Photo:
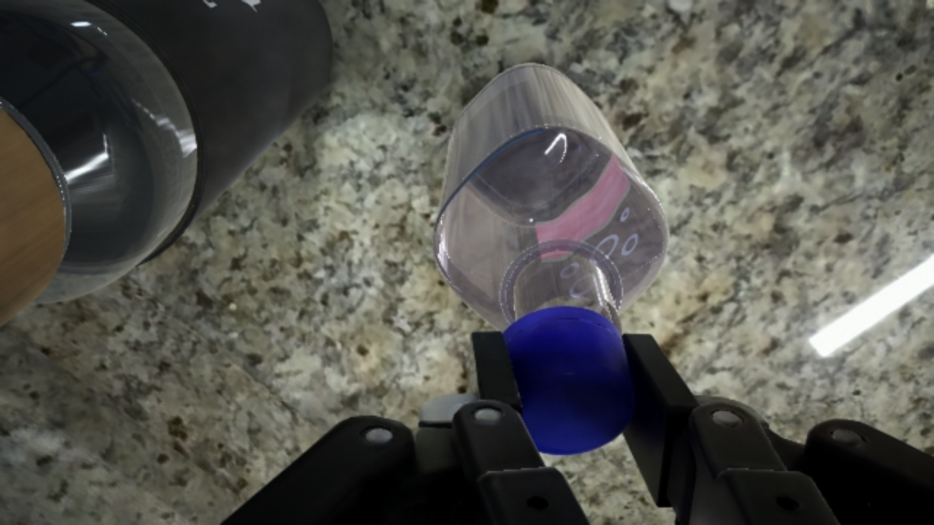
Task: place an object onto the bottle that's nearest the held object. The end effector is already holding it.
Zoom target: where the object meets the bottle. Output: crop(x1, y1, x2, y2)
crop(450, 220, 710, 480)
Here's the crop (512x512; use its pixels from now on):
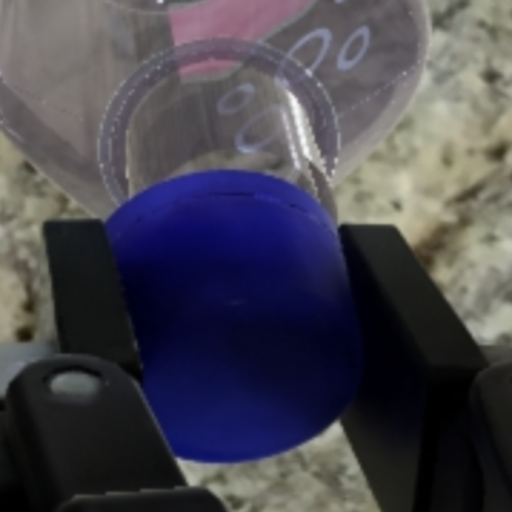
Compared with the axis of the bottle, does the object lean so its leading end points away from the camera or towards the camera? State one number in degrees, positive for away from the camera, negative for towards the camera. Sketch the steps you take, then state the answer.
If it were straight, the object would be seen about 32° from end-on
It's seen about 47° from end-on
Its tail end leans 47 - 32 = 15° away from the camera, so its leading end points towards the camera
Answer: -15
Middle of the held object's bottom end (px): (212, 261)
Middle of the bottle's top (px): (234, 227)
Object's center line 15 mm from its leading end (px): (230, 360)
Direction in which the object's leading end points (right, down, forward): [-0.03, -0.63, 0.77]
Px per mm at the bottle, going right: 8.2
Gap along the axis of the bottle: 6.0 mm
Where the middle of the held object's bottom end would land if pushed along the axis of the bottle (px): (208, 235)
